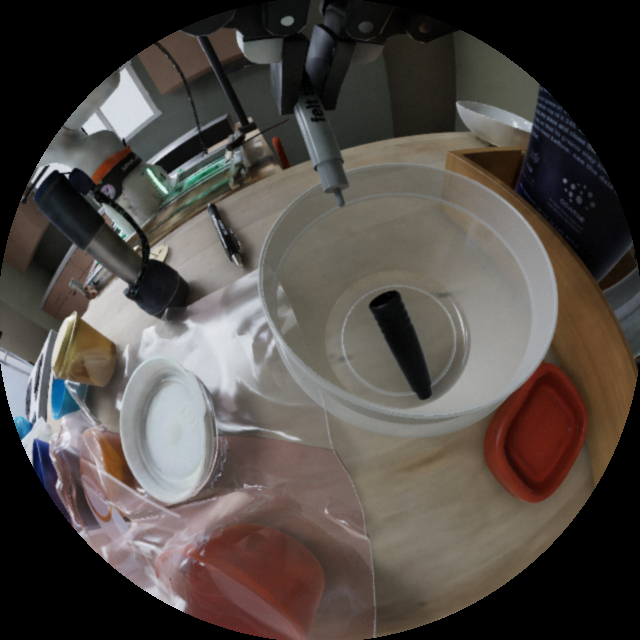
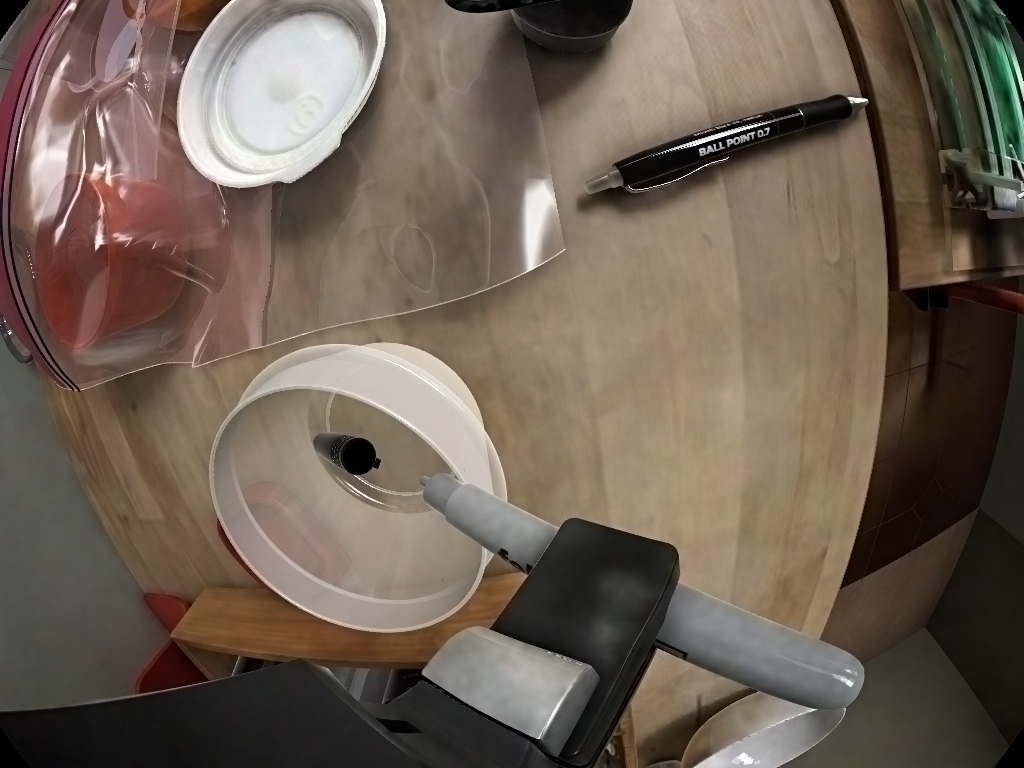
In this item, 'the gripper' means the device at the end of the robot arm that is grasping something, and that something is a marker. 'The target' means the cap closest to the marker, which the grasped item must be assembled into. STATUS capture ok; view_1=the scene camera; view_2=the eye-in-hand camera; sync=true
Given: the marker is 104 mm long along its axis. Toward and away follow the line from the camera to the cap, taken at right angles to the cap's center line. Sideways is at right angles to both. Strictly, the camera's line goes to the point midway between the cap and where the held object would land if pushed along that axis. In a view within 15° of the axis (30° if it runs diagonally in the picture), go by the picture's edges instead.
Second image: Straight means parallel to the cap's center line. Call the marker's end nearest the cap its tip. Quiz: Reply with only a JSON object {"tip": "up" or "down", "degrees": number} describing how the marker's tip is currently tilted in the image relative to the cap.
{"tip": "up", "degrees": 9.3}

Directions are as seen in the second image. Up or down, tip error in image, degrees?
Up 9.3°
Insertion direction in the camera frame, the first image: [0.51, 0.82, 0.27]
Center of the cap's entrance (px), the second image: [359, 456]
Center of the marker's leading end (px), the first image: [342, 207]

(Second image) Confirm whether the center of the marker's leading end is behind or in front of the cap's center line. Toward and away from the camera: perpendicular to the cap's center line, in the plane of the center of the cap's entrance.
Behind

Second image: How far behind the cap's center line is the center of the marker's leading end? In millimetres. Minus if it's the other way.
5.1
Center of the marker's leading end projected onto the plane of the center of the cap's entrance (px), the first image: [388, 291]
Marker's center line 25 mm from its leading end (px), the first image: [323, 147]
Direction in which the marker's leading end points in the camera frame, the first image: [0.27, 0.93, 0.25]
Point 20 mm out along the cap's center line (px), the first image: [357, 248]
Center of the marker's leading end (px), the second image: [421, 479]
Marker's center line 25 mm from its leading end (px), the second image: [487, 520]

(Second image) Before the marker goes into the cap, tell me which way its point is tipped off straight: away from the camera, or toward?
Toward

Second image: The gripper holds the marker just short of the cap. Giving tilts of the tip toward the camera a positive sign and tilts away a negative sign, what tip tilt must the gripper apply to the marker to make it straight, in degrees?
-12.1°
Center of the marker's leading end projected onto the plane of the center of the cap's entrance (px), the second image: [372, 462]
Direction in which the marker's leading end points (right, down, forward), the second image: [-0.72, -0.20, 0.67]
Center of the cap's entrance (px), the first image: [383, 298]
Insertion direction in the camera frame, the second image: [-0.64, 0.03, 0.77]
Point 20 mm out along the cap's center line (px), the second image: [382, 465]
